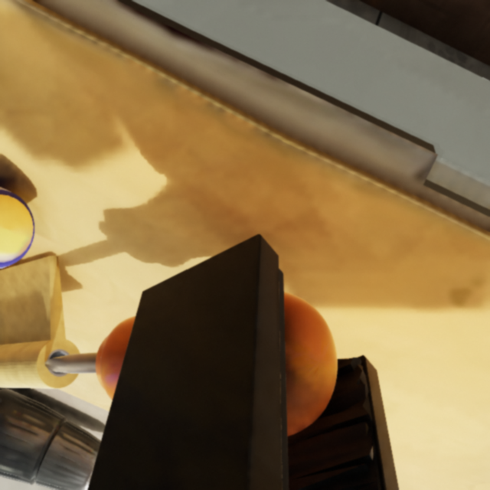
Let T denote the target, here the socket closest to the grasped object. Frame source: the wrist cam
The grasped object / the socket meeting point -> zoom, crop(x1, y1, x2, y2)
crop(10, 300, 120, 410)
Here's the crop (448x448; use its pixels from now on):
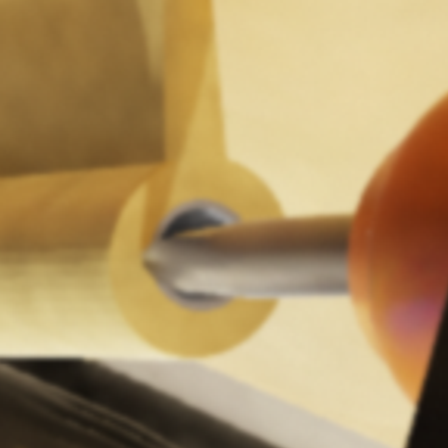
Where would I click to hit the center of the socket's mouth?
[202, 256]
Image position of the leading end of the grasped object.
[146, 259]
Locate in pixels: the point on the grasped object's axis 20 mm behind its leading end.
[289, 258]
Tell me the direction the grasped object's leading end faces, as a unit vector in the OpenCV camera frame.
[-0.74, 0.14, 0.65]
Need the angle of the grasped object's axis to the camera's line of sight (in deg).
28
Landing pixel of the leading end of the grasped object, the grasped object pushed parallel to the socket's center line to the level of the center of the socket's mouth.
[144, 259]
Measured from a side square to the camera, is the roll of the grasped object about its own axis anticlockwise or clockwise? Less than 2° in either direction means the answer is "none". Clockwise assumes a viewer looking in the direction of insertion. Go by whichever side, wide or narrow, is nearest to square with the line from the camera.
Anticlockwise
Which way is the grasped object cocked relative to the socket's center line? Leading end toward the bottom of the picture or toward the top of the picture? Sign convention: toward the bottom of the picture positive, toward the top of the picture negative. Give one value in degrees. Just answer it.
-1
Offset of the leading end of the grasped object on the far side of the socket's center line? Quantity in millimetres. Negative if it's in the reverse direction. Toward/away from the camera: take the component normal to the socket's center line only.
-5
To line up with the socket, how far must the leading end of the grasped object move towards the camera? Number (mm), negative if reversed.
-5
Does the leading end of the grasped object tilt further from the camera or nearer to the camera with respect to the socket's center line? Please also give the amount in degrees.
0°
